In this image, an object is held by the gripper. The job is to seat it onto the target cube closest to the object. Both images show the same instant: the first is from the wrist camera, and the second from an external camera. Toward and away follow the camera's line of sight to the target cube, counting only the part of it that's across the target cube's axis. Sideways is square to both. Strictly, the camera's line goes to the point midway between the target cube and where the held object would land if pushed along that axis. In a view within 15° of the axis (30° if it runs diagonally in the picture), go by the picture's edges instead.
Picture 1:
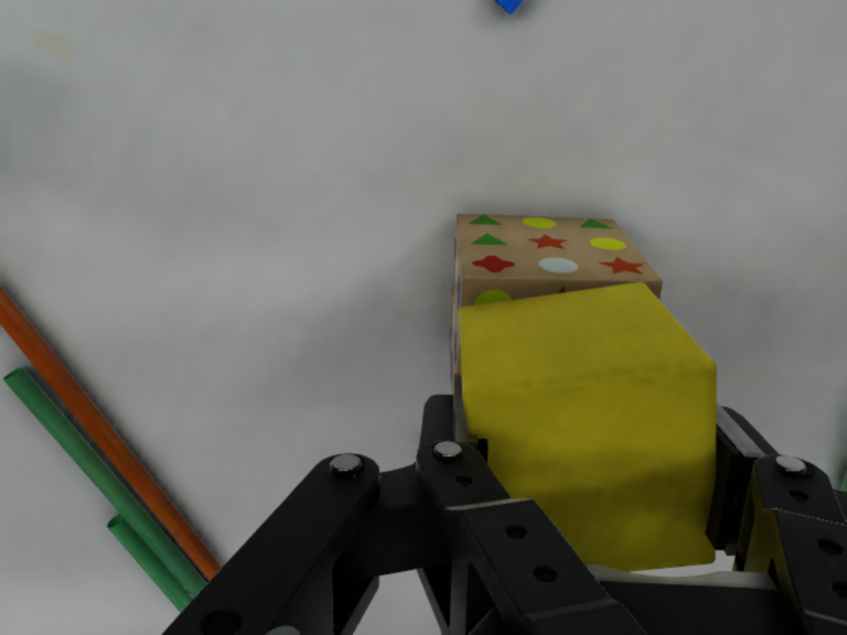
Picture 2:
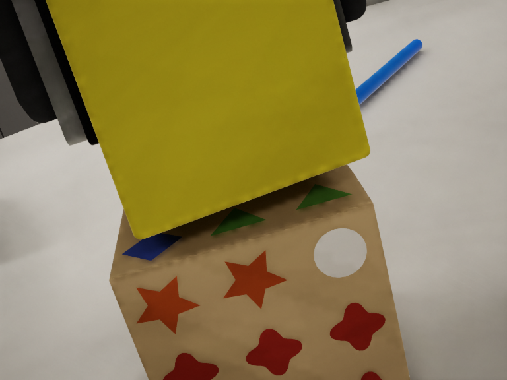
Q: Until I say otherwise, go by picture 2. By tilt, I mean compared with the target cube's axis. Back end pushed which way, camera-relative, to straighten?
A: Toward the camera.
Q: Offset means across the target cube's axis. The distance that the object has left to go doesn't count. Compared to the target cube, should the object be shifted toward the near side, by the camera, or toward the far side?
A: Toward the far side, 0.8 mm.
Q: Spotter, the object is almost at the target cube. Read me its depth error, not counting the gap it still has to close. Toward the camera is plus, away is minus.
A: +0.8 mm
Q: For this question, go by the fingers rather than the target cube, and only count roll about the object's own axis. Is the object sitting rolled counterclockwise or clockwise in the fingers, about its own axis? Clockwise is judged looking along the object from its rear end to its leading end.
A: Counterclockwise
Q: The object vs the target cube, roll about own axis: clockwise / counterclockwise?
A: Counterclockwise
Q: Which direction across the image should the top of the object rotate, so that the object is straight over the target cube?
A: Right
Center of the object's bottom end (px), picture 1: [557, 375]
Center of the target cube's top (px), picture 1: [553, 366]
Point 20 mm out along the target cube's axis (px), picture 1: [566, 407]
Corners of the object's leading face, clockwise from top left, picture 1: [458, 305], [644, 279], [650, 440], [481, 460]
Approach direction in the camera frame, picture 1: [0.01, -0.46, 0.89]
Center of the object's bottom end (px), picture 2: [231, 173]
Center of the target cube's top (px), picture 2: [232, 187]
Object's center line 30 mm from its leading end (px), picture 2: [190, 44]
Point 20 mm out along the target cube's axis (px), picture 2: [208, 106]
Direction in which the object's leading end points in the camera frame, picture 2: [0.28, 0.92, 0.29]
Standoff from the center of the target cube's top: 3.7 mm
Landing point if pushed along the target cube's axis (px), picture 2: [235, 188]
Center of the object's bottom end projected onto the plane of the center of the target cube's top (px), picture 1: [555, 368]
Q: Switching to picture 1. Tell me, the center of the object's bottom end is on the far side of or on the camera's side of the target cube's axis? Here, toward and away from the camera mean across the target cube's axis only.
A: Far side
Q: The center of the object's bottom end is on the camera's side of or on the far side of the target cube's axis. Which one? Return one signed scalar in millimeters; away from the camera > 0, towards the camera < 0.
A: 1.0
